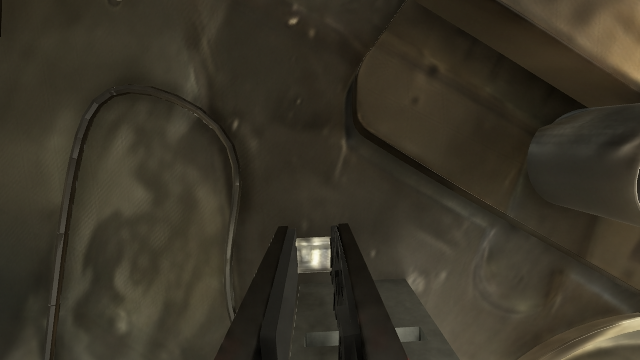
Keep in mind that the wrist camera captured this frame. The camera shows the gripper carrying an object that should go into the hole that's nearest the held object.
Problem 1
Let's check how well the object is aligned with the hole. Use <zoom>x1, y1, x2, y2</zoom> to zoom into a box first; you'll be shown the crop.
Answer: <zoom>250, 190, 420, 360</zoom>
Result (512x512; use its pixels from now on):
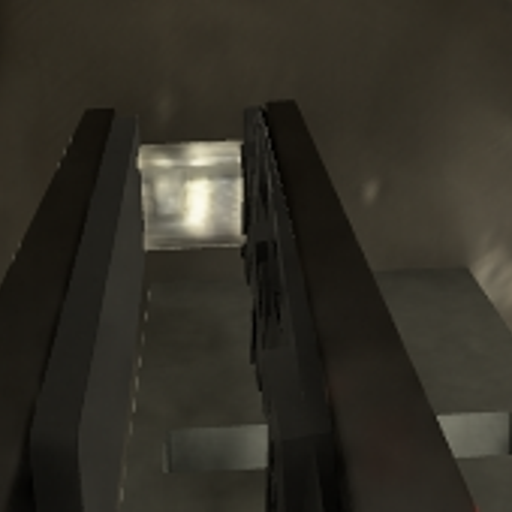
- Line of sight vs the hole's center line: 49°
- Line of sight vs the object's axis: 56°
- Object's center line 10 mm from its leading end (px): x=192, y=170
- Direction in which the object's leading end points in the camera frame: [0.04, 0.97, 0.24]
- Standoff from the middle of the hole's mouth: 30 mm
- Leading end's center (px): x=196, y=240
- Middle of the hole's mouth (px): x=232, y=447
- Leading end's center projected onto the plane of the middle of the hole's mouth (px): x=208, y=451
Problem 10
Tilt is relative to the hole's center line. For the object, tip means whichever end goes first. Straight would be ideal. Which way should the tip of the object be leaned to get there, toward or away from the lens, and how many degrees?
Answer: Toward the lens, 7°
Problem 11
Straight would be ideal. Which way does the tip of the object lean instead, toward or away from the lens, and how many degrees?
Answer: Away from the lens, 7°
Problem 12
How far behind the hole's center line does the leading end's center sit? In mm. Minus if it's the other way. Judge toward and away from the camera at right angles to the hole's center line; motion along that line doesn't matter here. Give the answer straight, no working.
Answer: 0
